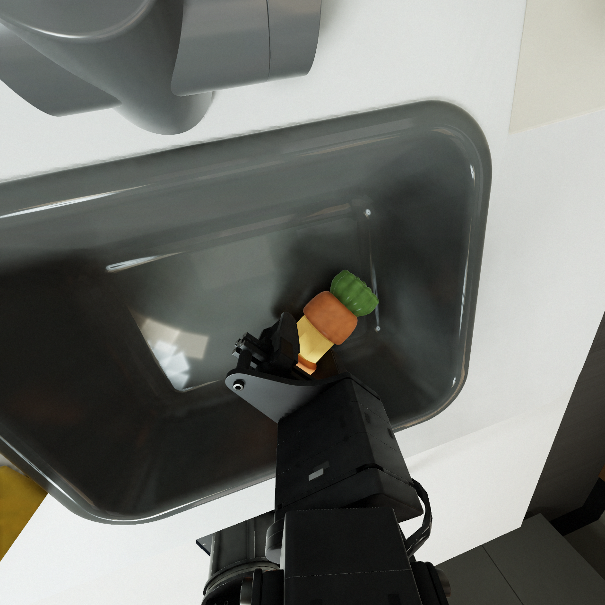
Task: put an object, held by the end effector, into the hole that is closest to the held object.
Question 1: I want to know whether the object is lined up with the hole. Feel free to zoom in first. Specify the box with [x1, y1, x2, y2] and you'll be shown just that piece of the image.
[290, 280, 390, 380]
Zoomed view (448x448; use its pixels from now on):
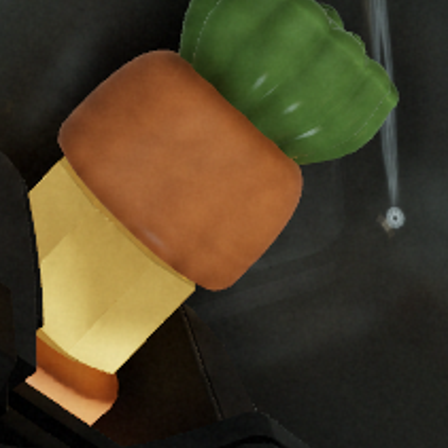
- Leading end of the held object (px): (128, 218)
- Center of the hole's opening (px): (135, 213)
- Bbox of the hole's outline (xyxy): [64, 147, 205, 282]
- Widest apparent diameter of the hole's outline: 195 px
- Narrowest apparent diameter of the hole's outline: 31 px
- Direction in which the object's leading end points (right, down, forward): [0.67, -0.74, -0.12]
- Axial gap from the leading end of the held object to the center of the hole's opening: 1.7 mm
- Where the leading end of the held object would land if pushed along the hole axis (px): (135, 210)
